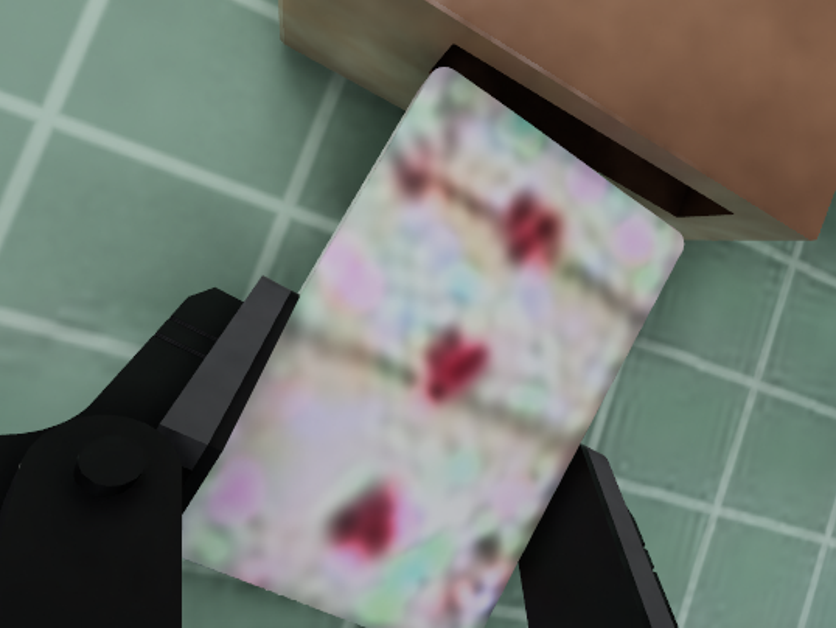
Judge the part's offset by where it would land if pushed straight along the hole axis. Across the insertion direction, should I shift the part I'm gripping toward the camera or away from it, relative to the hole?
I should shift it toward the camera.
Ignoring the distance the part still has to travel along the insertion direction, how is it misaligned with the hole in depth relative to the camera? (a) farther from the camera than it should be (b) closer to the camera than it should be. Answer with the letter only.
a
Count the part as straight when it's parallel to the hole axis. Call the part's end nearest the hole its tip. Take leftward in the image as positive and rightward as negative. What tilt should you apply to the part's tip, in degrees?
6°
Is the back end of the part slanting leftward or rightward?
It slants leftward.
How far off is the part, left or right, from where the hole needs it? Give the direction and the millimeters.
3.2 mm left
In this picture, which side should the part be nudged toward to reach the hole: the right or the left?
It should be nudged toward the right.
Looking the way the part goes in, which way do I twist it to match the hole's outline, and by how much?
Clockwise, 2°
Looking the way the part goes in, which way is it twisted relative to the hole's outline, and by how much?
Counterclockwise, 2°
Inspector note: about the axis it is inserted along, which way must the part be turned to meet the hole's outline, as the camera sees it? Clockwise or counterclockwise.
clockwise
